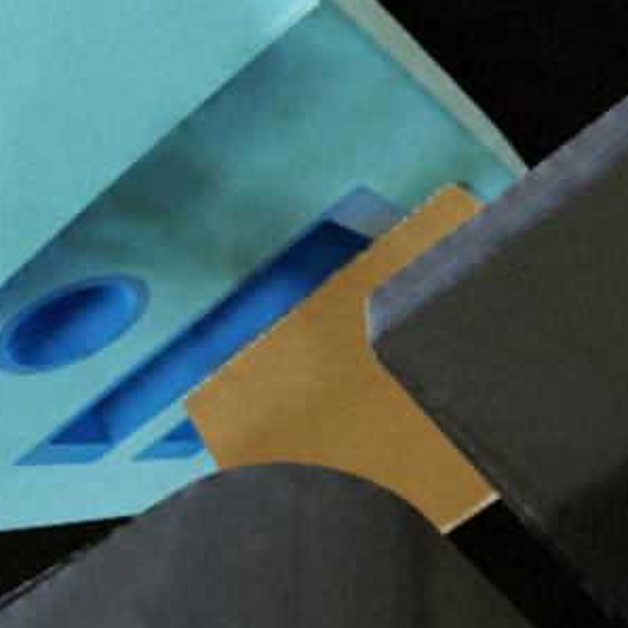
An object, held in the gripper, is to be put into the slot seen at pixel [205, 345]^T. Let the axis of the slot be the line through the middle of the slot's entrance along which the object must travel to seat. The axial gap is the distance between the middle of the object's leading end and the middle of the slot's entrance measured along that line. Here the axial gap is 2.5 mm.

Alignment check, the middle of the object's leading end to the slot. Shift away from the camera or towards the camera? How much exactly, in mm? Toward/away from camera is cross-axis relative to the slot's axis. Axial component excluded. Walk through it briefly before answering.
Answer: Leading end at (327, 301), slot at (205, 345)
Gap along the axis ≈ 2.5 mm
Pushed straight in, it lands at (318, 286)
Its miss has a component of 5.8 px away from the camera
Scale that way ≈ 2.59 px/mm
Offset = 5.8 / 2.59 = 2.2 mm
Answer: 2.2 mm towards
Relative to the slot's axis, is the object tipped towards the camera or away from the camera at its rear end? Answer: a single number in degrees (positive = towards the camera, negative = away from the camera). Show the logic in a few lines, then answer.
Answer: If it were straight, the object would be seen about 71° from end-on
It's seen about 71° from end-on
Its rear end leans 71 - 71 = 0°
Answer: 0
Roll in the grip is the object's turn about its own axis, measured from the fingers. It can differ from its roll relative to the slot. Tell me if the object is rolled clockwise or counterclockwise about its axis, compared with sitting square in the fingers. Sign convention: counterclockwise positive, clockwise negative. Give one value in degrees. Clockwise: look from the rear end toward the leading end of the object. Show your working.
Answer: Across its leading end, its midline runs from (203, 400) to (466, 189)
Square in the fingers, that would run from (199, 400) to (468, 191)
So it's rolled about 2° counterclockwise
Answer: 2
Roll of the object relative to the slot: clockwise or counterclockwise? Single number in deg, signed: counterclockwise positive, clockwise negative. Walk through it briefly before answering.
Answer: Across its leading end, its midline runs from (203, 400) to (466, 189)
Matched to the slot, that would run from (200, 400) to (468, 190)
So it's rolled about 2° counterclockwise
Answer: 2
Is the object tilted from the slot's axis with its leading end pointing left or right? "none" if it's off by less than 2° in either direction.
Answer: none
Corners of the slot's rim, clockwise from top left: (45, 444), (326, 218), (375, 240), (113, 443)
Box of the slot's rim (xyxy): [45, 218, 375, 444]
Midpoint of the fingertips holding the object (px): (376, 416)
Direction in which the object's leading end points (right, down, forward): [-0.52, -0.77, 0.37]
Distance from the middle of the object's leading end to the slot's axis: 17.2 mm
